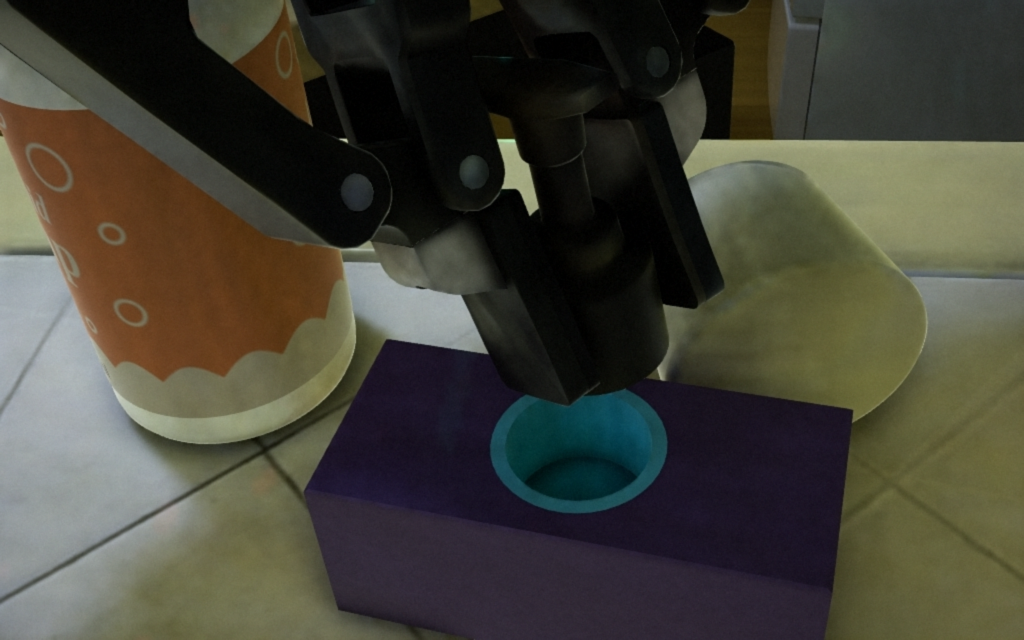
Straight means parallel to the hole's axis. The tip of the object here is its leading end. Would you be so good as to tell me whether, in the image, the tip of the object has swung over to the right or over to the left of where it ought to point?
It has swung 6.4° over to the right.
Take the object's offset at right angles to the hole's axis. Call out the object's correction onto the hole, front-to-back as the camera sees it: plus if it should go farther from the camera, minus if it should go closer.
+2 mm
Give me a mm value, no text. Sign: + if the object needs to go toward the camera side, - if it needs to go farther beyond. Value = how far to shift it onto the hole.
-2
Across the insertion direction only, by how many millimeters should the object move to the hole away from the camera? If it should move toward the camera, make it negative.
+2 mm
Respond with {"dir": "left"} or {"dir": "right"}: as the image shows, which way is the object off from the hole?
{"dir": "right"}
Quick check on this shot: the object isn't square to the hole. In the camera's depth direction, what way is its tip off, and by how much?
Toward the camera, 2.8°
